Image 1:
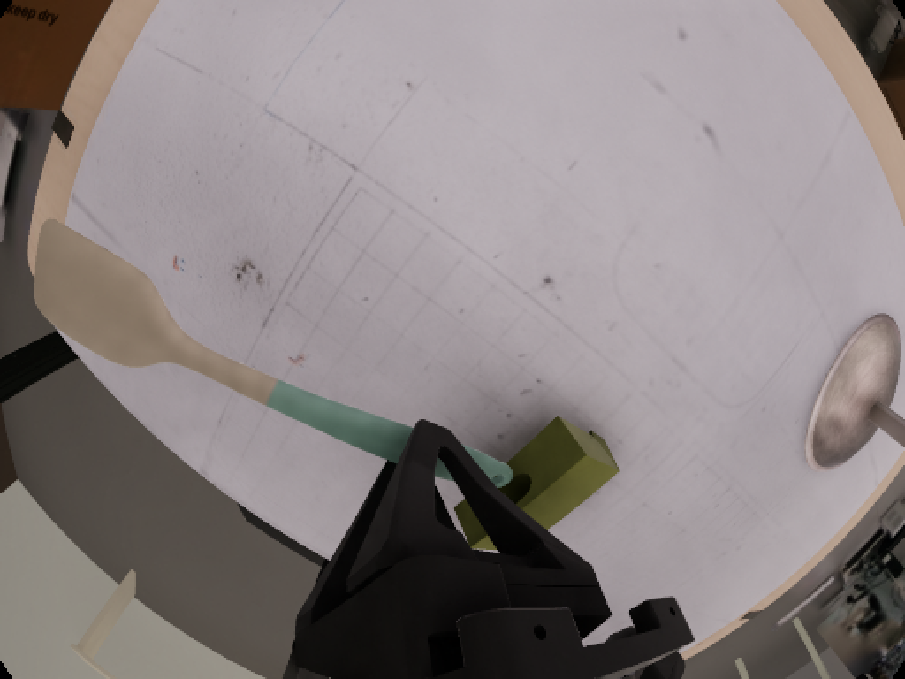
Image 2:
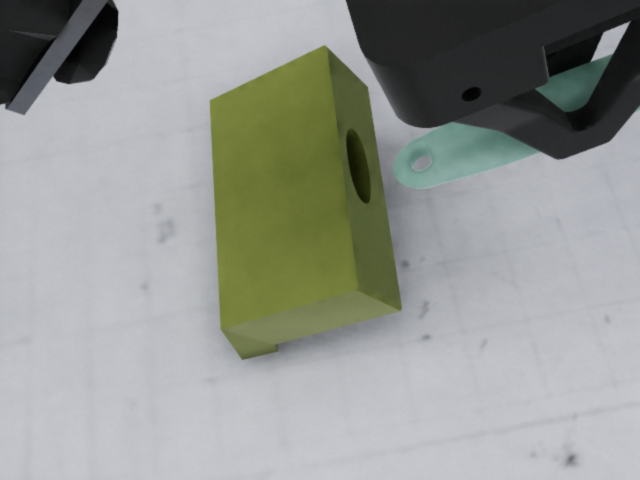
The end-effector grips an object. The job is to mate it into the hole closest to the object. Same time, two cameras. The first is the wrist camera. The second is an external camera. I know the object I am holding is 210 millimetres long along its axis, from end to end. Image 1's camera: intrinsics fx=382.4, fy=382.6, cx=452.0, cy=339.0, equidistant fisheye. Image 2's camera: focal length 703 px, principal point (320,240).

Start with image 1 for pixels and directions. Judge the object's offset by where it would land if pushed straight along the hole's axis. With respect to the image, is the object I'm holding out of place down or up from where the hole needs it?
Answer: up

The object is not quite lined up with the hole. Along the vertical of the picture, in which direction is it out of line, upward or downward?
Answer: Upward

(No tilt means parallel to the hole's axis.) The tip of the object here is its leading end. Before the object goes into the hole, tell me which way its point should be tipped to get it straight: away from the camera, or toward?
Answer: Away

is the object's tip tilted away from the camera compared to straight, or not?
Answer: no

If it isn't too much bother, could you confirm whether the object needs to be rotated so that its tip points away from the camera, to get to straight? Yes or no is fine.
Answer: Yes

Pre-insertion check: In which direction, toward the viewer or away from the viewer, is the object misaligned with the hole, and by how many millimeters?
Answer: Toward the viewer, 3.7 mm
